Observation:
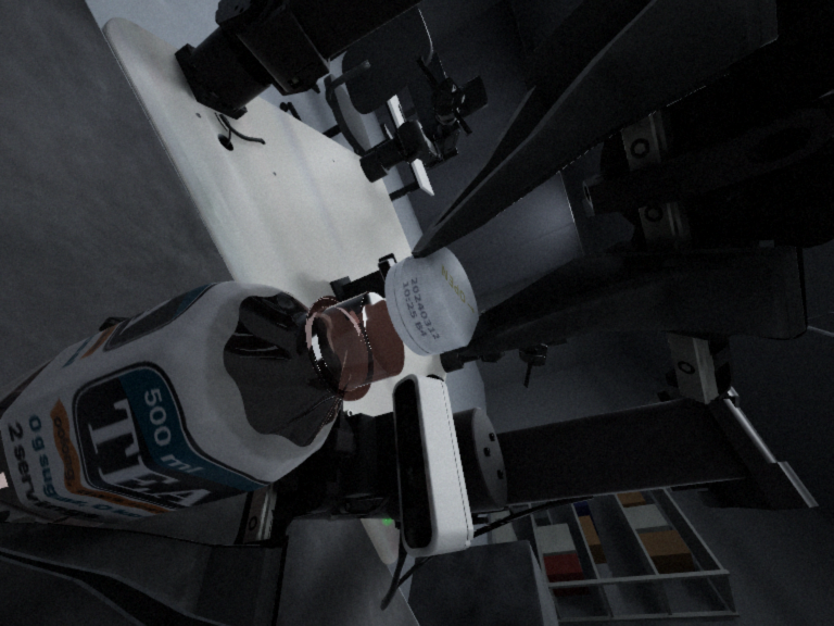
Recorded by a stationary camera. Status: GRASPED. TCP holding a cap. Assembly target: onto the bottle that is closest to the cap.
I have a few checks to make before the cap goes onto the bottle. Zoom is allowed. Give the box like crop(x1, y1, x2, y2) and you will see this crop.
crop(310, 200, 530, 420)
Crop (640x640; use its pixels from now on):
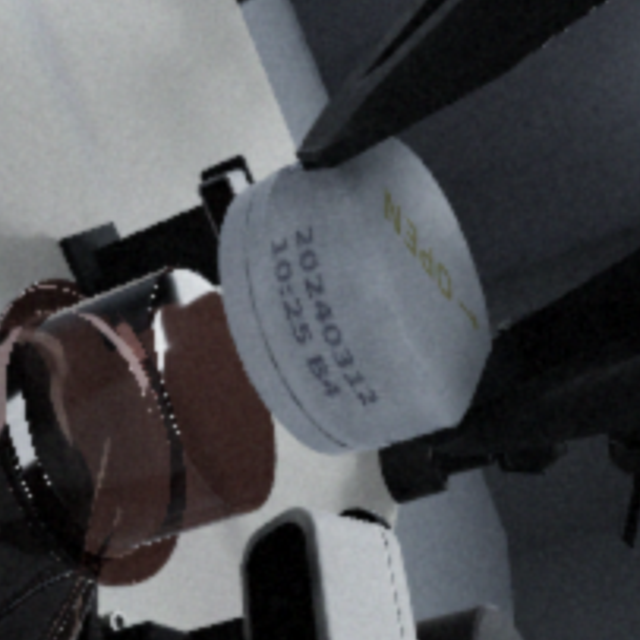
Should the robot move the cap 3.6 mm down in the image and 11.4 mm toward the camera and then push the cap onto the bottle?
No. Tilt the cap's back end 12 deg away from the camera, pivoting on its leading end. Then make that move, and push it straight on.
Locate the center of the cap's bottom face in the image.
[305, 317]
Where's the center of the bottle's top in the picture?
[221, 385]
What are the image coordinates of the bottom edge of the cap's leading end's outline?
[351, 450]
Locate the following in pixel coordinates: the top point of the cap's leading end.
[259, 183]
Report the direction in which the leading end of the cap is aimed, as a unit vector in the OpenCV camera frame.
[-0.84, 0.29, 0.47]
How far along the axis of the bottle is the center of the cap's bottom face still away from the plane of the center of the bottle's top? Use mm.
7.0 mm
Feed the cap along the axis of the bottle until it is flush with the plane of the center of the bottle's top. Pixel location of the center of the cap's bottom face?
[247, 338]
